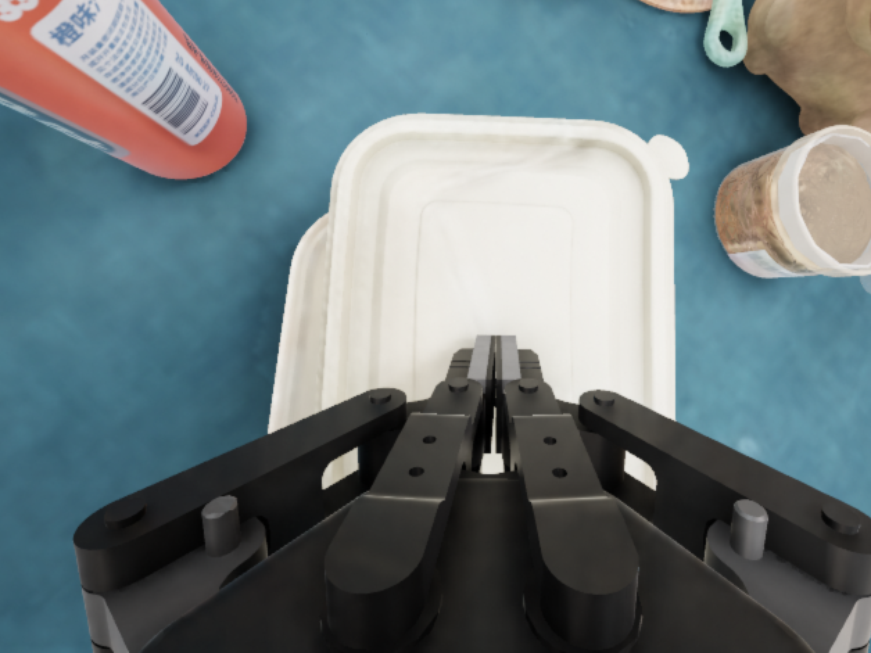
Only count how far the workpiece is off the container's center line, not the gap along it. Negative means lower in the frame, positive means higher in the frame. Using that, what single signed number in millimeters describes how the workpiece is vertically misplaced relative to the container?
+32.9 mm
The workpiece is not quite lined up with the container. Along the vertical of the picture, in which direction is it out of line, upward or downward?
Upward
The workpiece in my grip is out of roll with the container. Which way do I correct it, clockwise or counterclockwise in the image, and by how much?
Clockwise, by 1.7°.
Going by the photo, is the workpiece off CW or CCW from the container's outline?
It's off 1.7° CCW.
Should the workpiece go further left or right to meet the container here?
left
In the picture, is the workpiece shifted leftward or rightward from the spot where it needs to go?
It's shifted rightward.
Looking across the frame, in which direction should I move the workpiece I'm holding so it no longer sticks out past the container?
To the left.
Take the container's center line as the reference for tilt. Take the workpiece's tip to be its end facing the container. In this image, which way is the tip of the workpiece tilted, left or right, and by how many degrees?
Right, 13.9 degrees
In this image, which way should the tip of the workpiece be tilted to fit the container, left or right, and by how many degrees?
Left, 13.9 degrees
